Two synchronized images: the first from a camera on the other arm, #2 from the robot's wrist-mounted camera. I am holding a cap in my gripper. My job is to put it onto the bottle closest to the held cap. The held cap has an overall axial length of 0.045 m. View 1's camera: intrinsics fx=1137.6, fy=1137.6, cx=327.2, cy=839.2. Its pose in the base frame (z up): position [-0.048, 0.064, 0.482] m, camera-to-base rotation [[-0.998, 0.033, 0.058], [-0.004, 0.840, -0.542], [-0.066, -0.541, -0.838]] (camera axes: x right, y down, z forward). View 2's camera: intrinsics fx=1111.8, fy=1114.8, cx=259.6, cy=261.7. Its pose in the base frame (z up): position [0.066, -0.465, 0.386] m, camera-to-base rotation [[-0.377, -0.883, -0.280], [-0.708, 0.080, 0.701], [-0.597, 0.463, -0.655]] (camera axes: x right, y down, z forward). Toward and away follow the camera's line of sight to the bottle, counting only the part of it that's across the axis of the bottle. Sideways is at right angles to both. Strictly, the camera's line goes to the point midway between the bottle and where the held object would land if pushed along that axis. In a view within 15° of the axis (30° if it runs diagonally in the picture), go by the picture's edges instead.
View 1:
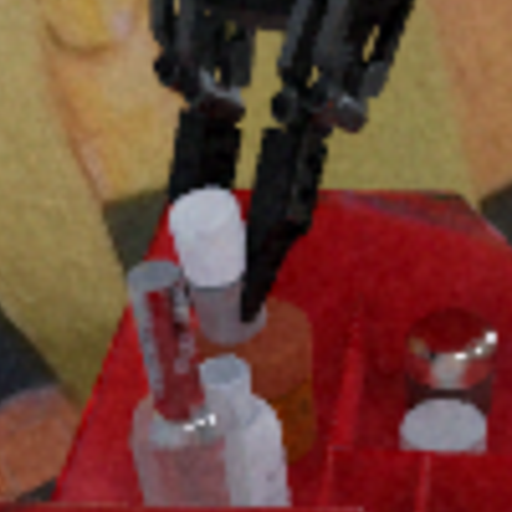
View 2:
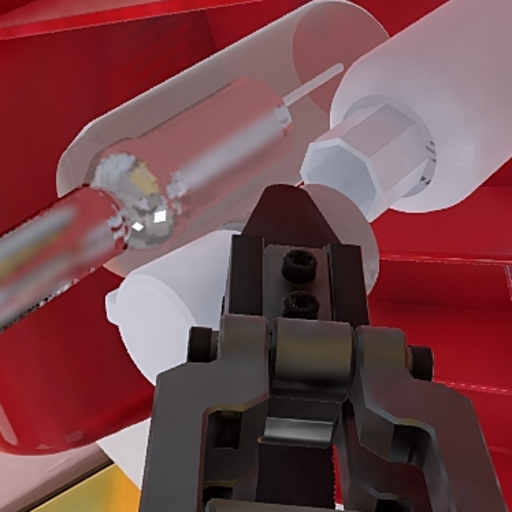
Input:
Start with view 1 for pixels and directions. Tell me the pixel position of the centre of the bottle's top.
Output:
[222, 371]

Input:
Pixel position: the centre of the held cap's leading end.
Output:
[234, 323]

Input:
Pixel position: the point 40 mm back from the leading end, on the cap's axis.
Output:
[205, 221]

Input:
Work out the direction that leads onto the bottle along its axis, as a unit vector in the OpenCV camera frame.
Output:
[0.07, 0.54, 0.84]

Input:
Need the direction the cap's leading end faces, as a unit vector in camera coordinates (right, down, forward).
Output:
[0.18, 0.47, 0.86]

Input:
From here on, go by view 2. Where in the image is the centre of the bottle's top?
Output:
[340, 182]

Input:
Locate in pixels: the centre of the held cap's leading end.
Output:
[330, 243]

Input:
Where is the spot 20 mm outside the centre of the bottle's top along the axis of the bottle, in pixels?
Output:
[283, 226]

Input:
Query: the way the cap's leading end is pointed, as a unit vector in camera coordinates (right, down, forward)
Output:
[0.69, -0.37, 0.63]

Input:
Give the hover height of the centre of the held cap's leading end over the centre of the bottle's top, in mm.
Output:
15.6 mm

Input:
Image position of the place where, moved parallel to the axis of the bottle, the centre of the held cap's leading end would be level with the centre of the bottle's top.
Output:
[373, 208]

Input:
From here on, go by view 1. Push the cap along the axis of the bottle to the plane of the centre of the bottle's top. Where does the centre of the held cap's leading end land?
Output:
[240, 361]

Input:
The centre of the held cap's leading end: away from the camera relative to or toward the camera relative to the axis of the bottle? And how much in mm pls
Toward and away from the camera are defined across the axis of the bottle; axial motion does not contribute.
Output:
away, 4.7 mm

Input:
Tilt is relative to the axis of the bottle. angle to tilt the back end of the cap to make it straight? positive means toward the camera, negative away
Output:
-3°

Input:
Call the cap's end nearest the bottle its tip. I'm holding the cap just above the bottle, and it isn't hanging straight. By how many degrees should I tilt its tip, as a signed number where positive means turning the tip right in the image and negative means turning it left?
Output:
-7°

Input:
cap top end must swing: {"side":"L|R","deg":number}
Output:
{"side":"R","deg":7}

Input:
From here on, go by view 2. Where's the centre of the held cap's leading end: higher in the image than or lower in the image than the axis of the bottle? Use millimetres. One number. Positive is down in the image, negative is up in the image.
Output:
8.2

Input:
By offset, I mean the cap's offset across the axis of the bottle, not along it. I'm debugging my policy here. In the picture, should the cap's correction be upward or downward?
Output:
Upward
